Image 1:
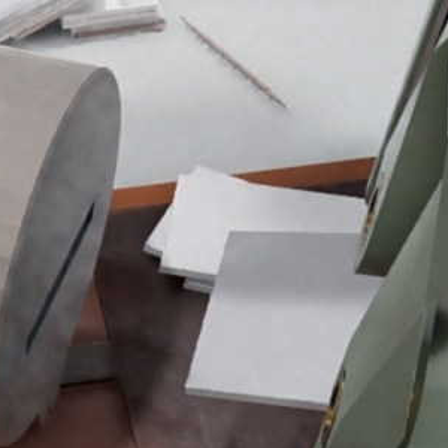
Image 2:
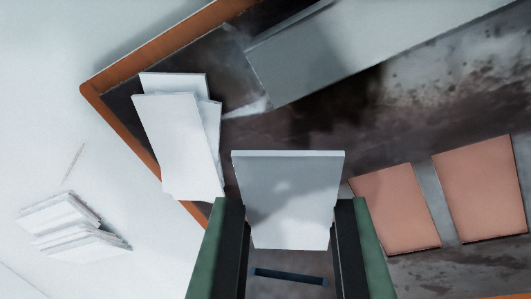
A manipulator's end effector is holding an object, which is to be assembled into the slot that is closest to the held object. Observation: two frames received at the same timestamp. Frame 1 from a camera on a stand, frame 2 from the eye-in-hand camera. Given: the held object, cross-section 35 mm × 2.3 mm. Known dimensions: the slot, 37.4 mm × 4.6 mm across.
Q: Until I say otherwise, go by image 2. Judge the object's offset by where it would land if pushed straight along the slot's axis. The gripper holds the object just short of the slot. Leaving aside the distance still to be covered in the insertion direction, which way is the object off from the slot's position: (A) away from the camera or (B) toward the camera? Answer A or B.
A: B

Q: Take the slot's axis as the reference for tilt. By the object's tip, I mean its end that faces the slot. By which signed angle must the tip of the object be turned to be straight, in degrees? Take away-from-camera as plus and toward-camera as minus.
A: -15°

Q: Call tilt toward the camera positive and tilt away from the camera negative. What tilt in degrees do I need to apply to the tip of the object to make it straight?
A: +15°

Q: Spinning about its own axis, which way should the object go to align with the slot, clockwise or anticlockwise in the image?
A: It should go clockwise.

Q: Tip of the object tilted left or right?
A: Right
